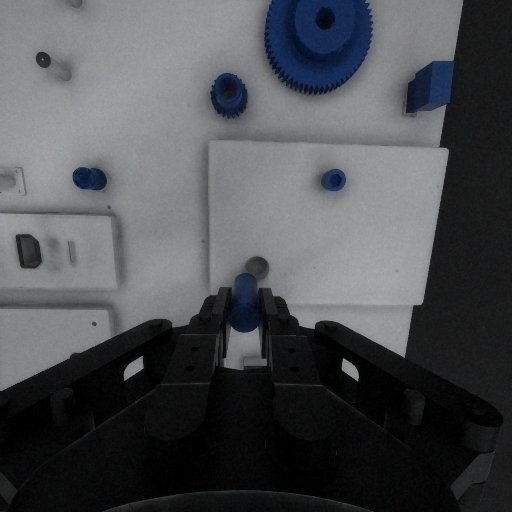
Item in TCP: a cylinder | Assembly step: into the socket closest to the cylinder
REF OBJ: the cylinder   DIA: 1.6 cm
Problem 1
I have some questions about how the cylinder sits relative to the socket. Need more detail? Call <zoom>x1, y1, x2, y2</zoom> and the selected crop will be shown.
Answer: <zoom>190, 250, 300, 360</zoom>
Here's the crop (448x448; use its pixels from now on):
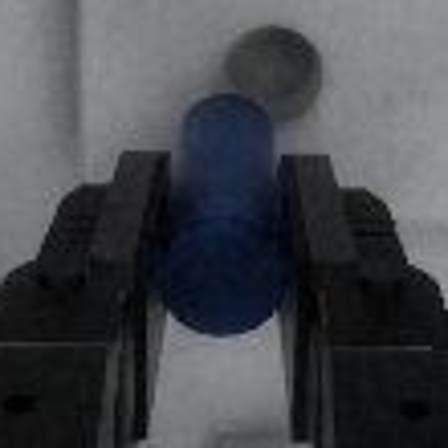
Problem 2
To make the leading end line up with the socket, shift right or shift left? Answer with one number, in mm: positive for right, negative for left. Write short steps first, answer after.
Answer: Leading end at (226, 138), socket at (272, 75)
Gap along the axis ≈ 3.1 mm
Pushed straight in, it lands at (226, 132)
Its miss has a component of 49.9 px left
Scale that way ≈ 6.03 px/mm
Offset = 49.9 / 6.03 = 8.3 mm
Answer: 8.3
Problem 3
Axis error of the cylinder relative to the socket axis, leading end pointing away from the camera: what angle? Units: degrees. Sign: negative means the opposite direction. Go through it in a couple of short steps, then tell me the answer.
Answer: If it were straight, the cylinder would be seen about 19° from end-on
It's seen about 20° from end-on
Its tail end leans 20 - 19 = 1° farther from the camera, so its leading end points closer to the camera
Answer: -1
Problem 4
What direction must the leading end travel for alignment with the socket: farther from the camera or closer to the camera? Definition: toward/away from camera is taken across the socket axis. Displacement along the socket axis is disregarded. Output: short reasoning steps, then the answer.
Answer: Leading end at (226, 138), socket at (272, 75)
Gap along the axis ≈ 3.1 mm
Pushed straight in, it lands at (226, 132)
Its miss has a component of 53.5 px farther from the camera
Scale that way ≈ 5.78 px/mm
Offset = 53.5 / 5.78 = 9.3 mm
Answer: closer
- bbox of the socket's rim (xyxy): [221, 26, 322, 124]
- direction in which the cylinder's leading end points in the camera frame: [-0.03, -0.24, 0.97]
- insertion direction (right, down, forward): [-0.04, -0.22, 0.97]
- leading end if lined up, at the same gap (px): (273, 81)
